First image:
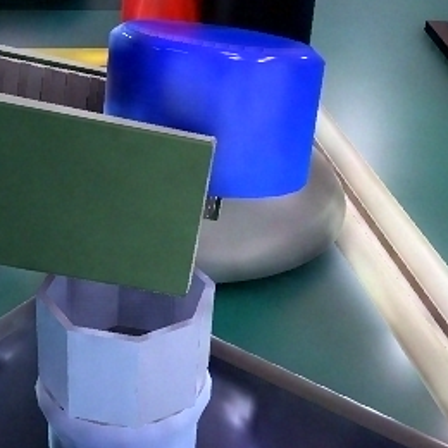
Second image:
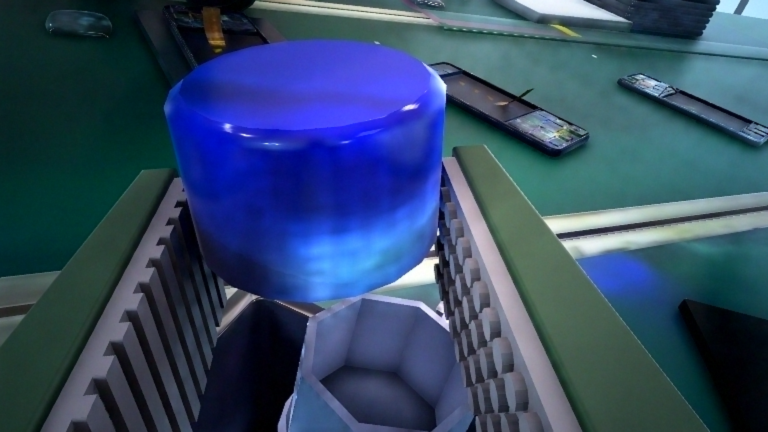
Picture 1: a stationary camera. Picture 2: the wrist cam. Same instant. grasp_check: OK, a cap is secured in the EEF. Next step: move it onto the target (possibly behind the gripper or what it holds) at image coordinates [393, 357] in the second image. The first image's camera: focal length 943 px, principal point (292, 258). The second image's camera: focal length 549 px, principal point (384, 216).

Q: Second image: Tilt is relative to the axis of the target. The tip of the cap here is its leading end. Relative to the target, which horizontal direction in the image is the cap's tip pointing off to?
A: Right
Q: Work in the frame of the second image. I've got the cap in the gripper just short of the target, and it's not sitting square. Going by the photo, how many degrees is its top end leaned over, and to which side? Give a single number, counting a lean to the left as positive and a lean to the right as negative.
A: 13.1°
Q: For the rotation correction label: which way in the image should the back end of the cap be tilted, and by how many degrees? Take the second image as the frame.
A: Right, 13.1°
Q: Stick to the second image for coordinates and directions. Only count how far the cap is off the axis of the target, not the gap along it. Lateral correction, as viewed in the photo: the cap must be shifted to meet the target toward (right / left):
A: Right
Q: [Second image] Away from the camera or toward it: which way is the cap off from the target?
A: away
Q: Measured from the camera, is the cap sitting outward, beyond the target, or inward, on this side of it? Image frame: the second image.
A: Outward
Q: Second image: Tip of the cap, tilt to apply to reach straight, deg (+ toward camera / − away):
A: 1.9°
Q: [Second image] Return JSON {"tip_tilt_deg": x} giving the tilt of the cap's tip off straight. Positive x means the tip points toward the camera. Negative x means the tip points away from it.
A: {"tip_tilt_deg": -1.9}
